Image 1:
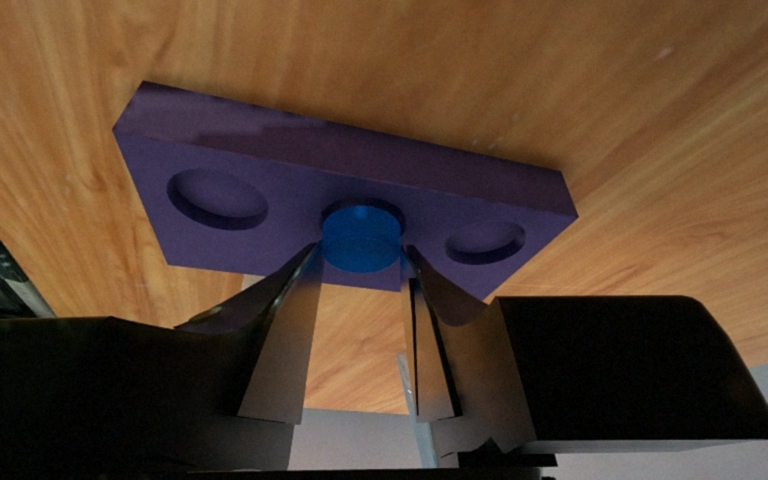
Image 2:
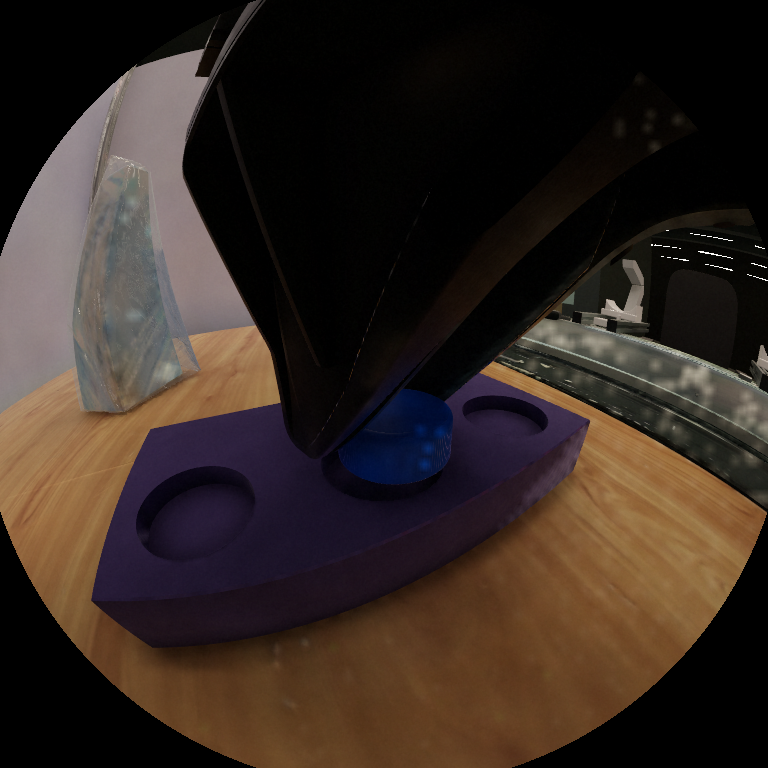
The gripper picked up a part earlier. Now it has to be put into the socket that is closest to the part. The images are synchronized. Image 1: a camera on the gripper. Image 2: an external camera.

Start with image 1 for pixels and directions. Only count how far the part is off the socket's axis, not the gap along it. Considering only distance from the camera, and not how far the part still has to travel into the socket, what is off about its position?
It is too close to the camera
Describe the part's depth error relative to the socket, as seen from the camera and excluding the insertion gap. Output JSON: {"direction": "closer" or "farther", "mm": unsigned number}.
{"direction": "closer", "mm": 4.9}
